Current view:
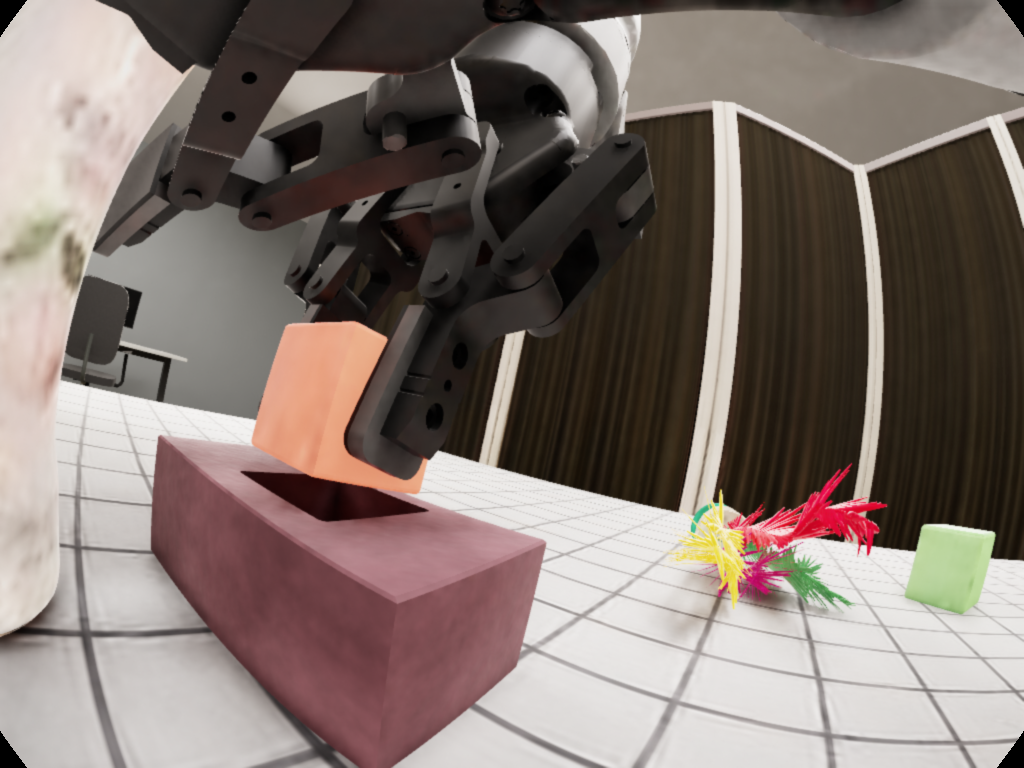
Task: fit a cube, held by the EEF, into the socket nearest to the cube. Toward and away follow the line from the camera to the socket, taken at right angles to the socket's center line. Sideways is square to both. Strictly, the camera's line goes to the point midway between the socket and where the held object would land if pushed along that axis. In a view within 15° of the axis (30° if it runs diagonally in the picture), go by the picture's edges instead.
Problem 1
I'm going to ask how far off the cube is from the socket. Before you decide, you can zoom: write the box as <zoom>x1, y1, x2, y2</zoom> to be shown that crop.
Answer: <zoom>200, 300, 520, 620</zoom>
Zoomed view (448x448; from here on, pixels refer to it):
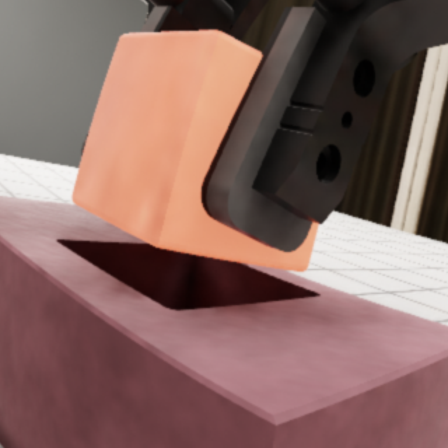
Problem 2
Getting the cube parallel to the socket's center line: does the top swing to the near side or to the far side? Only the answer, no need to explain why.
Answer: Near side
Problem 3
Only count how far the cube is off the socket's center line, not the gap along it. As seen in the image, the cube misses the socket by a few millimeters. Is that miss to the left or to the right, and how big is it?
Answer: To the left, 1.5 mm
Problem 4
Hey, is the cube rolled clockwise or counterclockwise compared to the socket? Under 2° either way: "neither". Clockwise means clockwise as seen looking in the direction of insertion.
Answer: Clockwise
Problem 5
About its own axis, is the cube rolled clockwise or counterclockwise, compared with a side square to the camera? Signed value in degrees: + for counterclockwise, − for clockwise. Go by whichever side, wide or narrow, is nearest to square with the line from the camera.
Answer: 36
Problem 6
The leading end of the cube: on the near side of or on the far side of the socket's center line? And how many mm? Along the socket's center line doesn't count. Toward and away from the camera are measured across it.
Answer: 1.2 mm to the near side
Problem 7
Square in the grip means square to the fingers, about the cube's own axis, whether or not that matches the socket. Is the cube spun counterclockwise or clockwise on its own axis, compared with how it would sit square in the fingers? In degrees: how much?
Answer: 6° clockwise
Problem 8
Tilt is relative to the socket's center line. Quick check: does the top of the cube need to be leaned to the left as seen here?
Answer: Yes.
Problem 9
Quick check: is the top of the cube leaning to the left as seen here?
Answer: No.
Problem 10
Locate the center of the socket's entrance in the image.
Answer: (186, 270)
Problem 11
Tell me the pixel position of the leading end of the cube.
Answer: (184, 239)
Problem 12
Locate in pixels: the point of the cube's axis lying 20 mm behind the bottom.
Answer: (211, 138)
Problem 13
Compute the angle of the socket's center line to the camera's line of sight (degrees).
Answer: 76
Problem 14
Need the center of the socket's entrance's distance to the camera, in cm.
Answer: 11.9 cm
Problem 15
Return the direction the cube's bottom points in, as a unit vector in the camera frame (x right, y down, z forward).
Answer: [-0.23, 0.95, -0.20]
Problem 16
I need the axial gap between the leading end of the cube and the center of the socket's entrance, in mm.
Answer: 6.2
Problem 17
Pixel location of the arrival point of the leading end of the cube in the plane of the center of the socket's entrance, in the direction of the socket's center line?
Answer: (179, 270)
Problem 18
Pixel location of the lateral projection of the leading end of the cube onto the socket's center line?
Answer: (191, 239)
